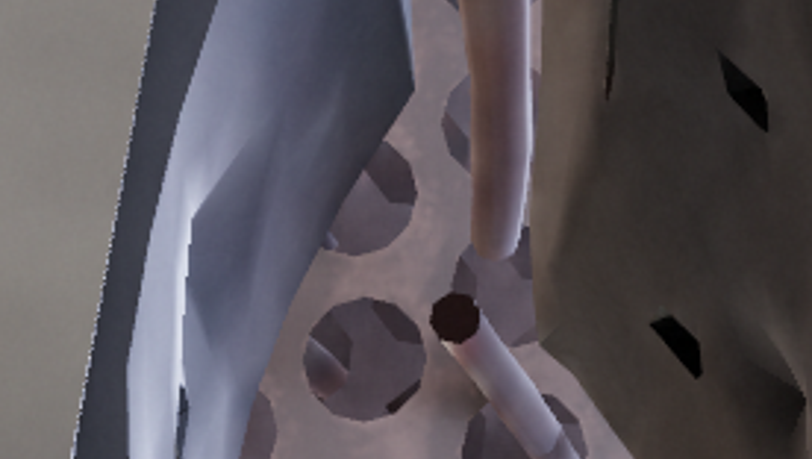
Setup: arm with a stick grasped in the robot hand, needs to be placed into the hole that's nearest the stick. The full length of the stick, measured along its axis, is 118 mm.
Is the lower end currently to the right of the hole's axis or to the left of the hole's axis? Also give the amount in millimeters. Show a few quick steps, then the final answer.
Lower end at [495, 237], hole at [513, 285]
Gap along the axis ≈ 19.1 mm
Pushed straight in, it lands at [522, 289]
Its miss has a component of 8.9 px to the right
Scale that way ≈ 15.41 px/mm
Offset = 8.9 / 15.41 = 0.6 mm
Answer: 0.6 mm right
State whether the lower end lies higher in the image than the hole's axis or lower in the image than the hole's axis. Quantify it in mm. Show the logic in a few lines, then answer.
Lower end at [495, 237], hole at [513, 285]
Gap along the axis ≈ 19.1 mm
Pushed straight in, it lands at [522, 289]
Its miss has a component of 4.7 px toward the bottom of the picture
Scale that way ≈ 15.31 px/mm
Offset = 4.7 / 15.31 = 0.3 mm
Answer: 0.3 mm lower
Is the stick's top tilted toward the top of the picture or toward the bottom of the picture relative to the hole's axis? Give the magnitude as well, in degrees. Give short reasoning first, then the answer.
Lower end at [495, 237]
50 mm back along its center line: [467, 25]
If it were straight, that would be at [394, 44]
The difference has a component of 17.0 px toward the top of the picture
At about 21.45 px/mm, that's 17.0 / 21.45 = 0.8 mm
Its top leans asin(0.8 / 50) = 1° that way, so its lower end points toward the bottom of the picture
Answer: 1° up
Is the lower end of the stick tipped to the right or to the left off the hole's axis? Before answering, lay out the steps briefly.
Lower end at [495, 237]
50 mm back along its center line: [467, 25]
If it were straight, that would be at [394, 44]
The difference has a component of 73.5 px to the right
At about 21.95 px/mm, that's 73.5 / 21.95 = 3.3 mm
Its top leans asin(3.3 / 50) = 4° that way, so its lower end points to the left
Answer: Left
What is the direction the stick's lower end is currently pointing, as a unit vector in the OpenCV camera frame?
[0.07, 0.27, 0.96]
